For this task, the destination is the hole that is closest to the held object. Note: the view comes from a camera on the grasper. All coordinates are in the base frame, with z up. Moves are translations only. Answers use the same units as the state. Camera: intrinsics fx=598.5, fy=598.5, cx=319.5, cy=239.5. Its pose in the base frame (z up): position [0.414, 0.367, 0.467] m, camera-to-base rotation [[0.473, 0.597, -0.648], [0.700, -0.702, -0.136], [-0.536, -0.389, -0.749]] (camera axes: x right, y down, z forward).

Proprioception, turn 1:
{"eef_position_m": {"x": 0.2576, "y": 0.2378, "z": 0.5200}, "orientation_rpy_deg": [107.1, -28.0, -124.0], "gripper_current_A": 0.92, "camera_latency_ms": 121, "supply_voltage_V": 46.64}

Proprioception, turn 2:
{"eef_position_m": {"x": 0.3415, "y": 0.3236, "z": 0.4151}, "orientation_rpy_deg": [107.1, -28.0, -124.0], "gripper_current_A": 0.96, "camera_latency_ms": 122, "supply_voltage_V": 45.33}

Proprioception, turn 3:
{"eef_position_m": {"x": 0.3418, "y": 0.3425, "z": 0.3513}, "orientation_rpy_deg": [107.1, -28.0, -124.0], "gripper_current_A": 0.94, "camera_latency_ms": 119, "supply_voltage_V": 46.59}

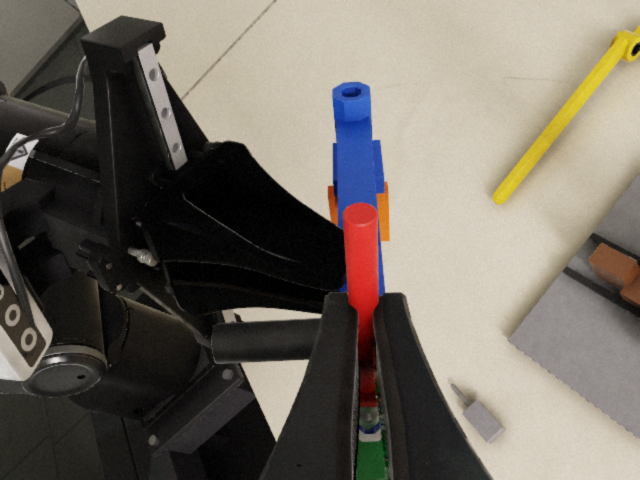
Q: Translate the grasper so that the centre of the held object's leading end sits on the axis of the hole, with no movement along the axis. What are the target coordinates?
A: {"x": 0.3404, "y": 0.3435, "z": 0.3507}
